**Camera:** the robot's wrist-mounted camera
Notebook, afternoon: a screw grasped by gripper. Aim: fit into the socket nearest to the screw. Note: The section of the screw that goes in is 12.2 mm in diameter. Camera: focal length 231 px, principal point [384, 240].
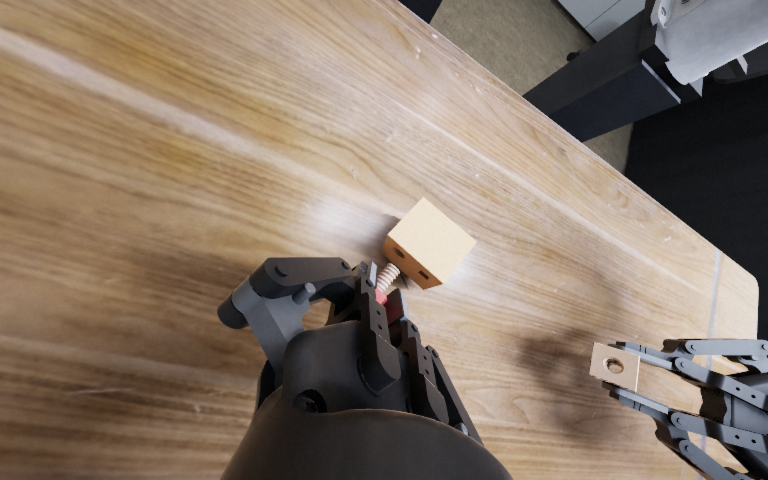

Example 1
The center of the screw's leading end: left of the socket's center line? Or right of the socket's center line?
Right
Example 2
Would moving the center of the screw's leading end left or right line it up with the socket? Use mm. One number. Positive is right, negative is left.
-6
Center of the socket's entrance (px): [398, 252]
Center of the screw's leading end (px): [394, 267]
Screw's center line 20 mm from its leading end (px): [377, 287]
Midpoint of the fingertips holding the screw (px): [377, 289]
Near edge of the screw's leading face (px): [396, 266]
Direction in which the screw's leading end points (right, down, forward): [0.66, -0.70, 0.27]
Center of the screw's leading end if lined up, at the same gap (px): [389, 262]
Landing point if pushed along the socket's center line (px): [403, 257]
